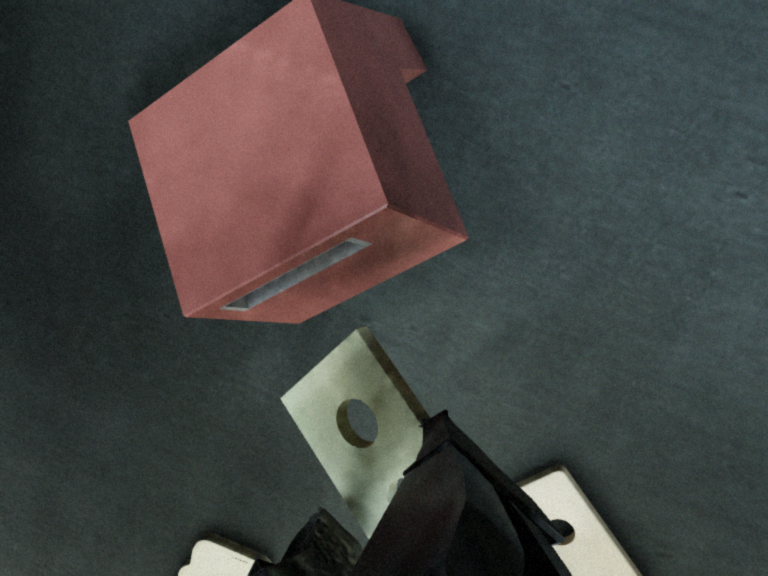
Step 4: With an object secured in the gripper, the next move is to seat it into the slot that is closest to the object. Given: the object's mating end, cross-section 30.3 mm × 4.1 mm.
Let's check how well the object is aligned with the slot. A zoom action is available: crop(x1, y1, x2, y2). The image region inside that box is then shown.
crop(150, 150, 530, 530)
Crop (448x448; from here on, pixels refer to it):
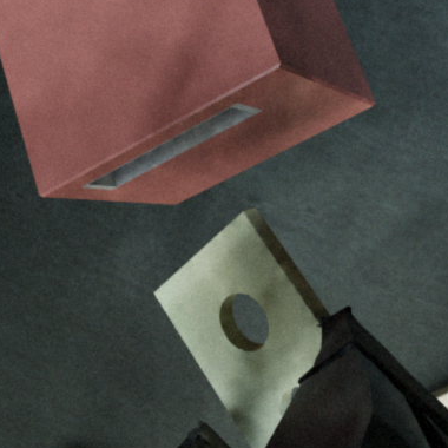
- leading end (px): (202, 251)
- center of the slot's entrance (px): (169, 149)
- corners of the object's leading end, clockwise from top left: (152, 292), (242, 210), (255, 205), (166, 286)
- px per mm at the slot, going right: 5.2
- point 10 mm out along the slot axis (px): (185, 197)
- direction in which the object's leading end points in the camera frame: [-0.56, -0.80, 0.22]
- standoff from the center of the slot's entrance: 20.5 mm
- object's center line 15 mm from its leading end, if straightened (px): (227, 326)
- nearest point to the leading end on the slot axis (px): (202, 248)
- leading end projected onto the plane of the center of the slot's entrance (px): (169, 153)
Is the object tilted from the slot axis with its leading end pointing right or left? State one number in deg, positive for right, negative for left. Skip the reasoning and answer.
-14
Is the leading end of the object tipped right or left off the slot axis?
left
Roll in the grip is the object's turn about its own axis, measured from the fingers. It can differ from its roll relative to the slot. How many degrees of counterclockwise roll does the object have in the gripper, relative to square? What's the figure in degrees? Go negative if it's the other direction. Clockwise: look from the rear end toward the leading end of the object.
+13
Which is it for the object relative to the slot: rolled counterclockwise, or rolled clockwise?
counterclockwise
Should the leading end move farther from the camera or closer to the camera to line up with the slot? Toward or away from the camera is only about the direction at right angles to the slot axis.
closer
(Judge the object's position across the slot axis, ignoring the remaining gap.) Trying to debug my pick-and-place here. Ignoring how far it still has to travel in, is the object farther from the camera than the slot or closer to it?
Farther
